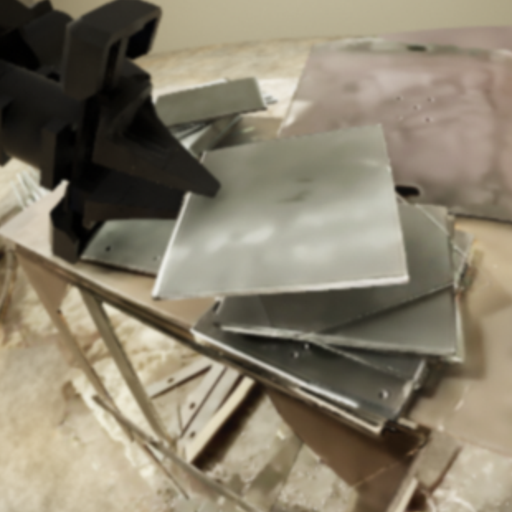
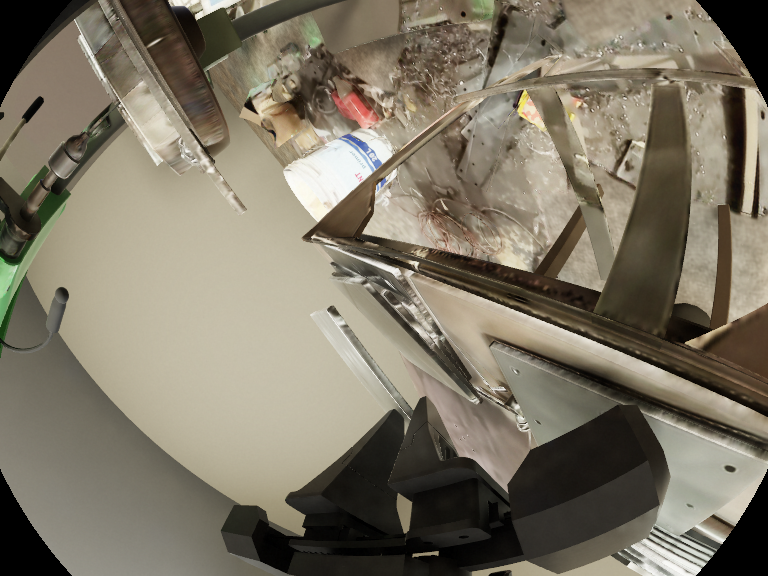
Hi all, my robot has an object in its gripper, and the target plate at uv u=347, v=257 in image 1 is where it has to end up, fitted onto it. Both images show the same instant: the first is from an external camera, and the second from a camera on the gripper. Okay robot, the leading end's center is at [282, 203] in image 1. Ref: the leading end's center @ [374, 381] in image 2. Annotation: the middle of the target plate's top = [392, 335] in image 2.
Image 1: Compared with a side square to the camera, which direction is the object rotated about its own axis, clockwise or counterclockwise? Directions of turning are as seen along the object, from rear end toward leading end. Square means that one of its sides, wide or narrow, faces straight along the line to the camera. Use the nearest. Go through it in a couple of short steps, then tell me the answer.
Across its leading end, its midline runs from [180, 217] to [394, 190]
Square to the camera, that would run from [177, 236] to [387, 172]
So it's rolled about 15° clockwise
Answer: Clockwise
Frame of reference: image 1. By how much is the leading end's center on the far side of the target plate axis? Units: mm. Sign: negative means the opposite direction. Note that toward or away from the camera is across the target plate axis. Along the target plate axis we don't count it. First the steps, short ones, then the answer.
Image 1: leading end at [282, 203], target plate at [347, 257]
Image 2: leading end at [374, 381], target plate at [392, 335]
Let g be the gap along the axis, d the offset away from image 1's camera, and s the offset to the right in image 1
s ≈ -34.6 mm
In image 1 it looks 30.7 mm out along the axis: 0.77 g + 0.64 d + 0.06 s = 30.7
In image 2 it looks 13.2 mm across the axis (right is positive): 0.98 d - 0.18 s = 13.2
Solving: g = 36.7 mm, d = 7.1 mm
Answer: 7.1
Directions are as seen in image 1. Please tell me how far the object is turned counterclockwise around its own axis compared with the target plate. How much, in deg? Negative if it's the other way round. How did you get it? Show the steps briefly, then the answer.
Across its leading end, its midline runs from [180, 217] to [394, 190]
Matched to the target plate, that would run from [185, 207] to [395, 201]
So it's rolled about 8° counterclockwise
Answer: 8
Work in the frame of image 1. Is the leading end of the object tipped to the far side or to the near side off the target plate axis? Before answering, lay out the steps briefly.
Leading end at [282, 203]
10 mm back along its center line: [277, 189]
If it were straight, that would be at [279, 187]
The difference has a component of 1.3 px to the near side
At about 0.93 px/mm, that's 1.3 / 0.93 = 1.4 mm
Its rear end leans asin(1.4 / 10) = 8° that way, so its leading end points to the far side
Answer: Far side
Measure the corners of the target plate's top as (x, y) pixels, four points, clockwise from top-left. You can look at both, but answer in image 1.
[272, 196], [447, 204], [458, 352], [211, 325]
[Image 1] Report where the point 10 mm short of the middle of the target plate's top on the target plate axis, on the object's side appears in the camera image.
[347, 243]
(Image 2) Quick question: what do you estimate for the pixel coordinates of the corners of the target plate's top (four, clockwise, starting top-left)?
[327, 278], [361, 281], [477, 406], [408, 361]
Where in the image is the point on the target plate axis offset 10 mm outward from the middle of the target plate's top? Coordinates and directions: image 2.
[384, 343]
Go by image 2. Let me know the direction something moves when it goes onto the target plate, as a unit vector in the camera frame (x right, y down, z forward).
[0.69, -0.69, 0.21]
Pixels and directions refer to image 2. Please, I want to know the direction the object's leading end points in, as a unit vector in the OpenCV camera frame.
[0.76, -0.57, 0.32]
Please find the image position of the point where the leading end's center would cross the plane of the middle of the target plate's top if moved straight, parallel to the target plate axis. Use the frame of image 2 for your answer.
[409, 343]
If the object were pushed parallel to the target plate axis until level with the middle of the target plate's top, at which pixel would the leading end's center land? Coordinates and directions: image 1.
[289, 254]
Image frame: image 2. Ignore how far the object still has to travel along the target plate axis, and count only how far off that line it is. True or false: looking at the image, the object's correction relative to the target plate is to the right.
False
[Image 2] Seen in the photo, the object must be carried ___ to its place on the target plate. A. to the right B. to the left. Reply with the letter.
B
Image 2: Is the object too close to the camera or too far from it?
Too close
